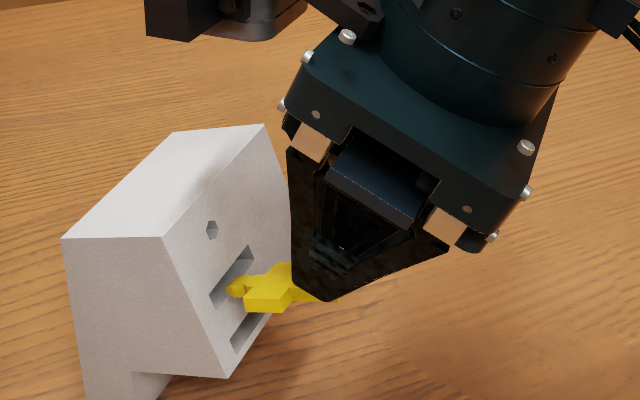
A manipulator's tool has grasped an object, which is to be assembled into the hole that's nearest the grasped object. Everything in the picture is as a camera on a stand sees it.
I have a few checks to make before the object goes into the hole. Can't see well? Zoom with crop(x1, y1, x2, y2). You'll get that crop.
crop(170, 200, 330, 360)
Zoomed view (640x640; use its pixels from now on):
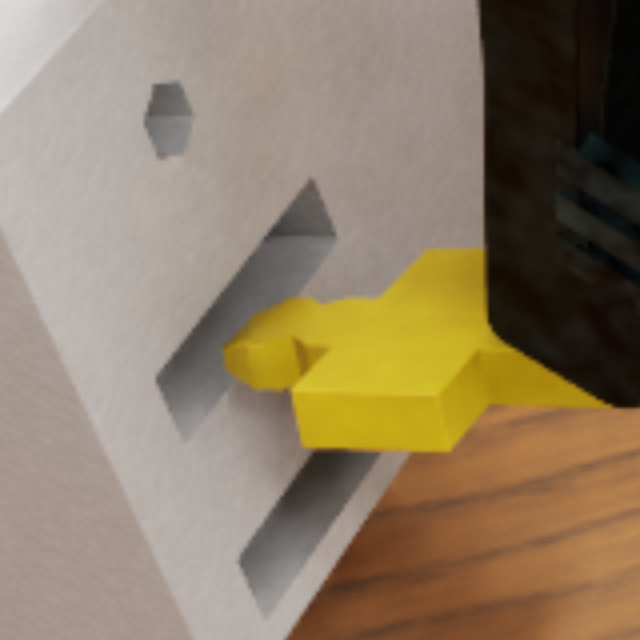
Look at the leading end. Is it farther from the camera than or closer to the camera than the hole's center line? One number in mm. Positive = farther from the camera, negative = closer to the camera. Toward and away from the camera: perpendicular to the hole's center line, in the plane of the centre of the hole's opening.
-5.7
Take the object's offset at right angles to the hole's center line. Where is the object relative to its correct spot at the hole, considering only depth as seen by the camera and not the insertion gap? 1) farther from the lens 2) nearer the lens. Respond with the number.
2
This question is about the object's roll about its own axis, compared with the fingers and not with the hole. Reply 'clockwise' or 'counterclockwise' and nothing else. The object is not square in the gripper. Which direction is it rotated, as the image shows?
clockwise
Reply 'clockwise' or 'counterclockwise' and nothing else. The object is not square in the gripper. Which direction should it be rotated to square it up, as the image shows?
counterclockwise
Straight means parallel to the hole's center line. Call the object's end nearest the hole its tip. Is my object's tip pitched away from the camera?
No.
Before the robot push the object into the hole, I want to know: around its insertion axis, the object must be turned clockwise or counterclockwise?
Counterclockwise
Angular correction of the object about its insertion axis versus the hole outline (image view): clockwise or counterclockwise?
counterclockwise
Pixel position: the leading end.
(241, 342)
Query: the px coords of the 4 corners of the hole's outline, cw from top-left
(312, 175), (339, 240), (184, 445), (154, 378)
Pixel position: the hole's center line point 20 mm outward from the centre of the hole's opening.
(425, 308)
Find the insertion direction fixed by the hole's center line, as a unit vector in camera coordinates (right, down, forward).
[-0.87, 0.04, 0.49]
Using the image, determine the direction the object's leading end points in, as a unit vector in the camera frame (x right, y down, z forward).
[-0.92, 0.02, 0.40]
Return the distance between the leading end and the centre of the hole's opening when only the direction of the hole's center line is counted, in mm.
3.1 mm
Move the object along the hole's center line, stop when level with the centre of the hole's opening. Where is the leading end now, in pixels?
(214, 342)
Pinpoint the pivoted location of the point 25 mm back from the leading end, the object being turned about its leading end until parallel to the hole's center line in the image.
(466, 346)
